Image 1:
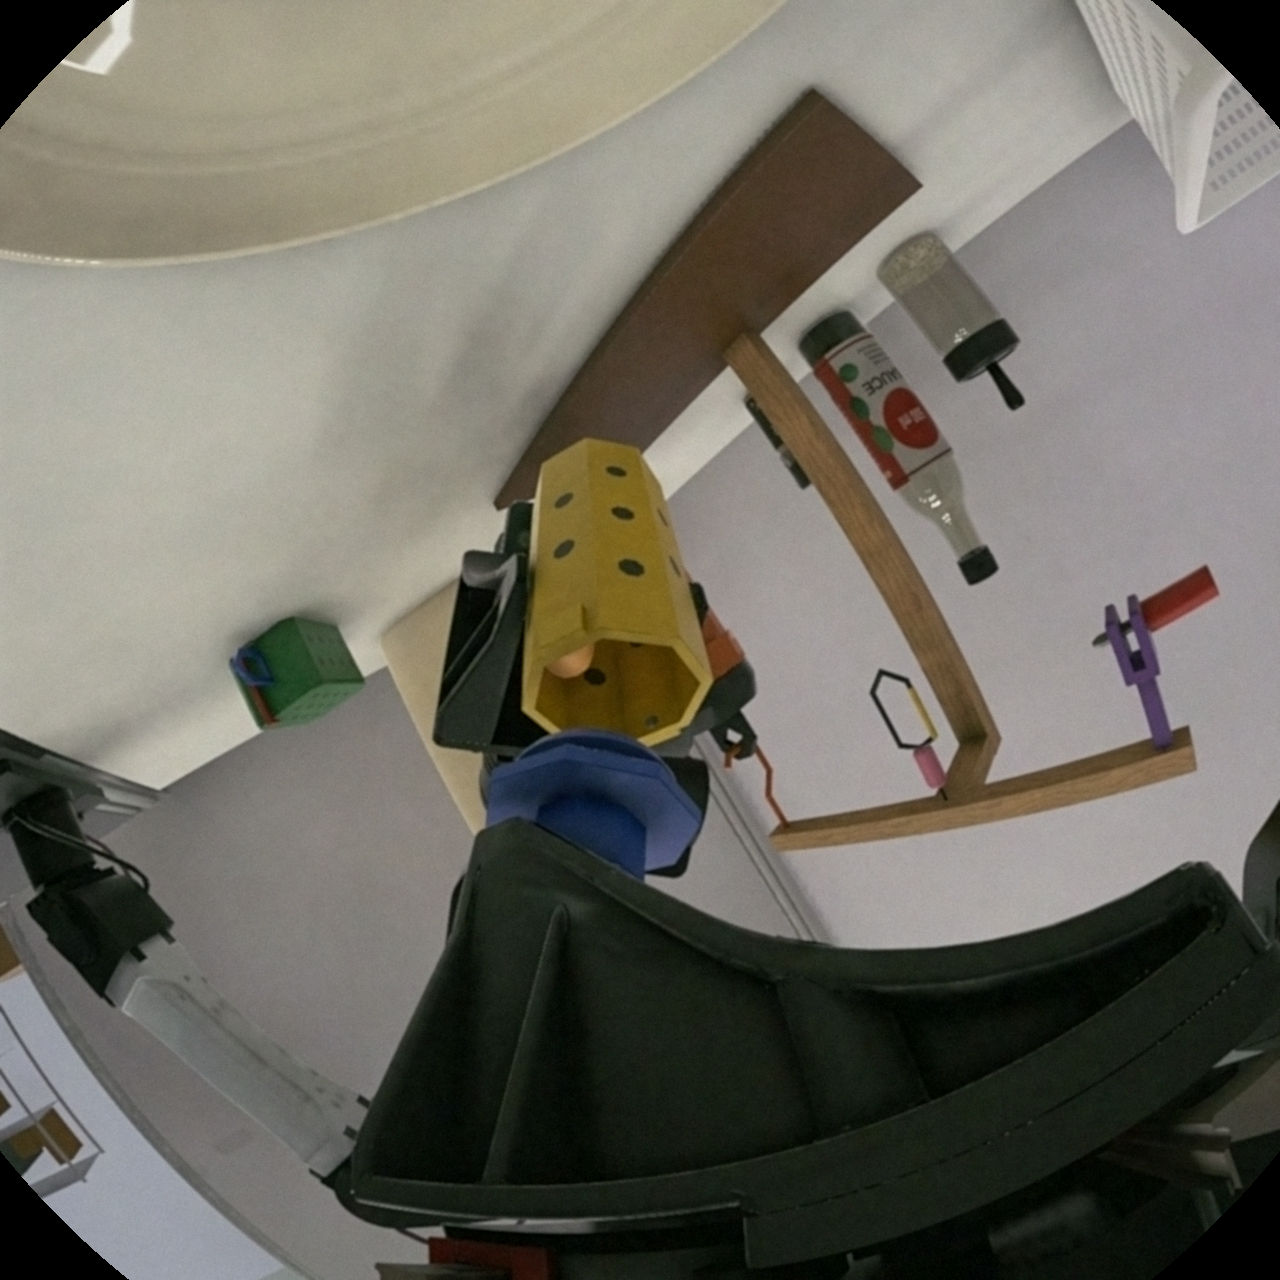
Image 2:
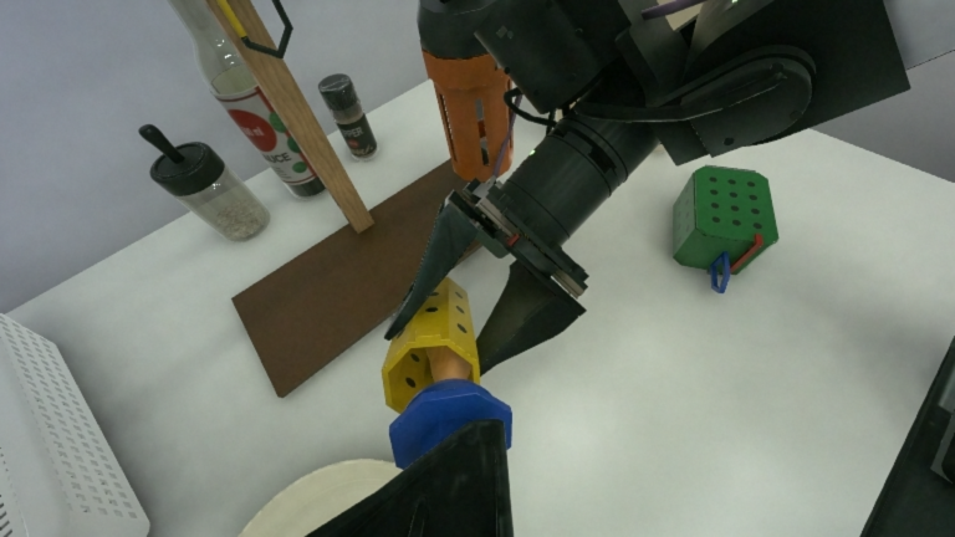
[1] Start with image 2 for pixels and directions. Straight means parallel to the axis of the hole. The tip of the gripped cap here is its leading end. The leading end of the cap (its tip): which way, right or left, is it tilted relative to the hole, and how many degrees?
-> Left, 5°

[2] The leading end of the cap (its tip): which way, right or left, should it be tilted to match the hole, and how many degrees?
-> Right, 5°

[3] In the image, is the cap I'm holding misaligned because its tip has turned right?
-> No

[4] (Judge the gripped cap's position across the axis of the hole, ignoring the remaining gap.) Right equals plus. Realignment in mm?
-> -8 mm

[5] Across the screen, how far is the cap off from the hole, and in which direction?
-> 8 mm to the right

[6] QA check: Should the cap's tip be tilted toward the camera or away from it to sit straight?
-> The tip should be tilted 10° away from the camera.

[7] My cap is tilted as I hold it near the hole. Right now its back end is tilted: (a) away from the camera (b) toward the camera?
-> a

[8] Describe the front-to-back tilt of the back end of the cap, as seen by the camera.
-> Leaning away from the camera

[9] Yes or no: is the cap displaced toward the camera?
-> Yes

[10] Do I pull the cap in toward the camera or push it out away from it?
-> Push it out away from the camera, 2 mm.

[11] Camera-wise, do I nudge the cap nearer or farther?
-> farther
